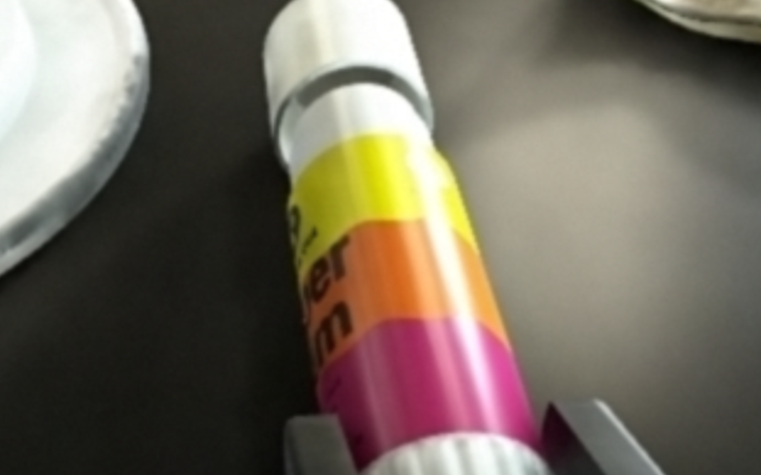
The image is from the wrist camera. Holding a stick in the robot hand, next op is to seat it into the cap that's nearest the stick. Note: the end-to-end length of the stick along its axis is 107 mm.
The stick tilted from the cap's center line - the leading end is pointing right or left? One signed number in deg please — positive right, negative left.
-1.2
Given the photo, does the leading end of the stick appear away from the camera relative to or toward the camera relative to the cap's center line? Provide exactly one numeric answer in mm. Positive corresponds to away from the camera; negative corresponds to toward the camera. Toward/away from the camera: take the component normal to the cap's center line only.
-2.1
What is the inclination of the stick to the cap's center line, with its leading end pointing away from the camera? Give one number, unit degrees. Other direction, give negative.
0.4
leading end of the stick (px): [355, 139]
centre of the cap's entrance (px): [352, 131]
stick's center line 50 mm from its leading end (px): [399, 318]
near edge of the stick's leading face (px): [343, 84]
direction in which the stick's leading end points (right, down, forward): [-0.07, -0.72, 0.69]
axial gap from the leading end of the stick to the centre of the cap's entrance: 5.7 mm
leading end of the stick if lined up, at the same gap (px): [356, 149]
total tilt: 1.2 deg
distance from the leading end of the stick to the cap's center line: 2.1 mm
